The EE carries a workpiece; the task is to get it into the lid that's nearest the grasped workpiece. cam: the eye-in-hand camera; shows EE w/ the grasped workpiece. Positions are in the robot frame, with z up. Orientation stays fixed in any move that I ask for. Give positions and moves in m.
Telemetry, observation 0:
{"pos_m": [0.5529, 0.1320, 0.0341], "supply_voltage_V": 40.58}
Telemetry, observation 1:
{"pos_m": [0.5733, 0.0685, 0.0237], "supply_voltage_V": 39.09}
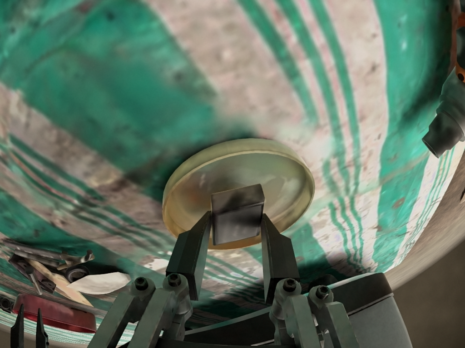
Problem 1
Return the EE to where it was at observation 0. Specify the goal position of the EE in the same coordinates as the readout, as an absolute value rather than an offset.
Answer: [0.5529, 0.1320, 0.0341]
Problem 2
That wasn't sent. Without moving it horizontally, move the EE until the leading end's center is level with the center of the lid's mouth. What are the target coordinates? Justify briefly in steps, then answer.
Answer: Now at [0.5733, 0.0685, 0.0237]
Move by [0.0000, 0.0000, -0.0029]
x: 0.5733 + 0.0000 = 0.5733
y: 0.0685 + 0.0000 = 0.0685
z: 0.0237 - 0.0029 = 0.0208
Answer: [0.5733, 0.0685, 0.0208]
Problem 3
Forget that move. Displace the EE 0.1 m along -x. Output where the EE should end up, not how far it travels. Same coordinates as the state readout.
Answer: [0.4733, 0.0685, 0.0237]
